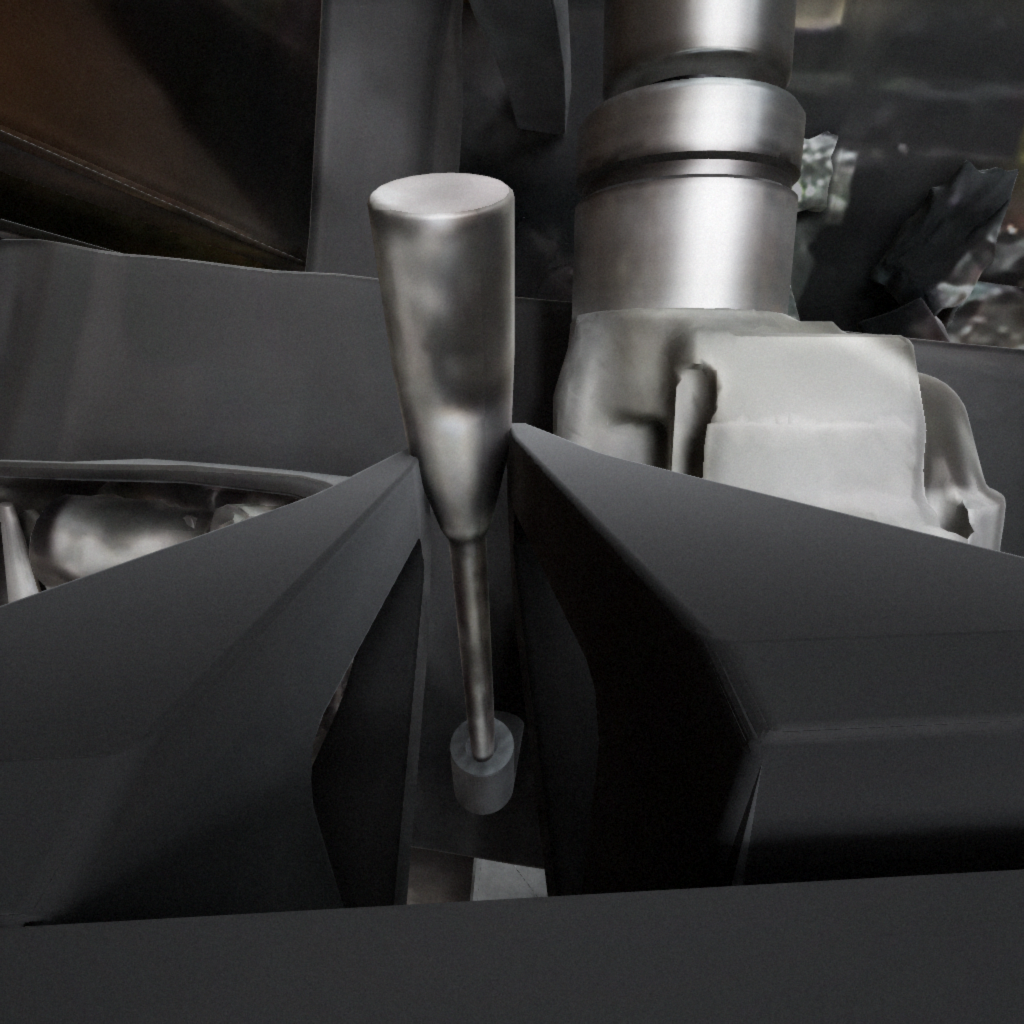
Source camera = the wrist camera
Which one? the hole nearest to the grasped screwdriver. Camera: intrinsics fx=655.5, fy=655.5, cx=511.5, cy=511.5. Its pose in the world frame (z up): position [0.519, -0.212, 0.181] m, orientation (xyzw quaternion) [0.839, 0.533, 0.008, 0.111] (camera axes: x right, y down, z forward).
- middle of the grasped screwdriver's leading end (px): [483, 753]
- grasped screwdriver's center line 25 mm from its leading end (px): [479, 698]
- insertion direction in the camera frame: [-0.01, 0.74, 0.67]
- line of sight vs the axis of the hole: 29°
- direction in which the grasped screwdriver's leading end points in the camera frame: [0.00, 0.71, 0.70]
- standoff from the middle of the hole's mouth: 1.3 mm
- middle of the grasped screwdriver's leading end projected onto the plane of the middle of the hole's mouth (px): [483, 756]

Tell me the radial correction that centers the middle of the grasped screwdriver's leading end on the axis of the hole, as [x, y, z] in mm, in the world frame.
[-1.7, 0.0, -2.5]

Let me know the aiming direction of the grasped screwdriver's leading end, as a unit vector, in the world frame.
[0.73, -0.42, -0.55]

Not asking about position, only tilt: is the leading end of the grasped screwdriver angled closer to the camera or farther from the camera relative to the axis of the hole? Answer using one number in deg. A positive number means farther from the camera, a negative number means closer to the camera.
3

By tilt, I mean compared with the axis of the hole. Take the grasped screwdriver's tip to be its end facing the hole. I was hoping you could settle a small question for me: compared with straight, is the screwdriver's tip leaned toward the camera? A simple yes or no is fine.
No

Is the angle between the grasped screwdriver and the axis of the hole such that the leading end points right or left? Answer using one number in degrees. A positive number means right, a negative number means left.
1

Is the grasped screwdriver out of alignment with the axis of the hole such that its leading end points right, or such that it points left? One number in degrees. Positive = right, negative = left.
1

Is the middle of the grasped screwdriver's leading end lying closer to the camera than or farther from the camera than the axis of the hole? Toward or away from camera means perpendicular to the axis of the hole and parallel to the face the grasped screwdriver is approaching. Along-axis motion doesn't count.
closer

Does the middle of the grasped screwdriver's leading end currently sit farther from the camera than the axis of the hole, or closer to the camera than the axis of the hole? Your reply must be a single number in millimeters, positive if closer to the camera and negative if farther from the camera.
3.0
